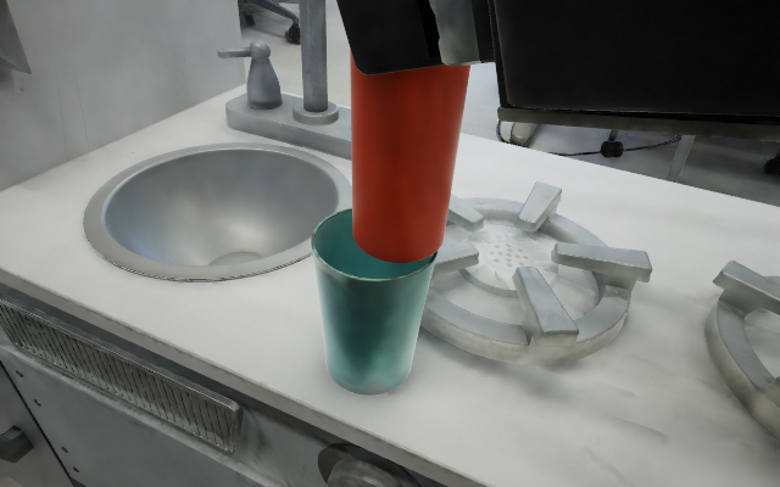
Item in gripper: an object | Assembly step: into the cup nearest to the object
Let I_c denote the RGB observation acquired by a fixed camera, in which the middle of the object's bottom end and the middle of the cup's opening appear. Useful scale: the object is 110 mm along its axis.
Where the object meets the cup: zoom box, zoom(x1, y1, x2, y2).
zoom(250, 10, 620, 380)
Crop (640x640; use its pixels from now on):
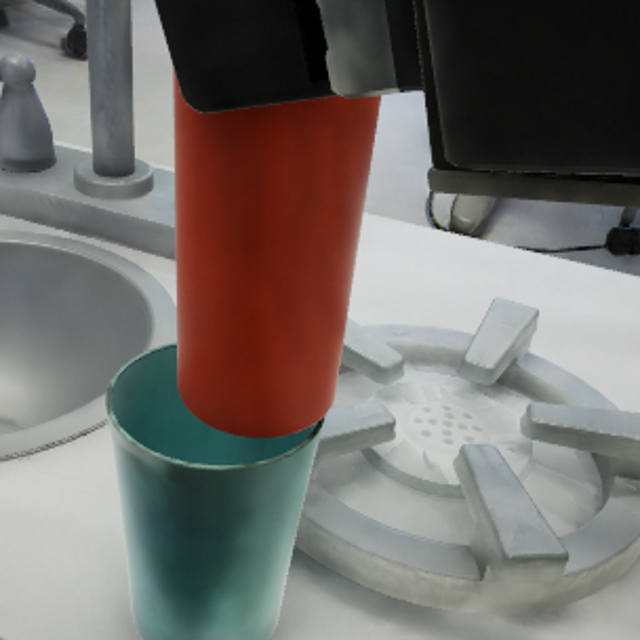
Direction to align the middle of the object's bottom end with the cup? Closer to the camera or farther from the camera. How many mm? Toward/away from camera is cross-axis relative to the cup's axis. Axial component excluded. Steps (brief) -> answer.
Lower end at (256, 386), cup at (216, 397)
Gap along the axis ≈ 2.0 mm
Pushed straight in, it lands at (255, 394)
Its miss has a component of 5.3 px farther from the camera
Scale that way ≈ 2.7 px/mm
Offset = 5.3 / 2.7 = 2.0 mm
=> 2.0 mm closer
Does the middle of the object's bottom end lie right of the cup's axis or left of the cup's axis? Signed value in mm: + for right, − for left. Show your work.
Lower end at (256, 386), cup at (216, 397)
Gap along the axis ≈ 2.0 mm
Pushed straight in, it lands at (255, 394)
Its miss has a component of 38.8 px right
Scale that way ≈ 4.62 px/mm
Offset = 38.8 / 4.62 = 8.4 mm
=> 8.4
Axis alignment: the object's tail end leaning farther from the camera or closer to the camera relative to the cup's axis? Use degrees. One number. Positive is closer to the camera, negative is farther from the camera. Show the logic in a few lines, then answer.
Lower end at (256, 386)
50 mm back along its center line: (271, 169)
If it were straight, that would be at (276, 161)
The difference has a component of 7.2 px closer to the camera
At about 2.03 px/mm, that's 7.2 / 2.03 = 3.5 mm
Its tail end leans asin(3.5 / 50) = 4° that way, so its lower end points farther from the camera
=> 4
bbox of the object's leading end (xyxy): [177, 340, 335, 440]
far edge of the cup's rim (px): (222, 341)
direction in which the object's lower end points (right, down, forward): [-0.04, 0.76, 0.65]
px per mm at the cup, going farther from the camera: 2.7
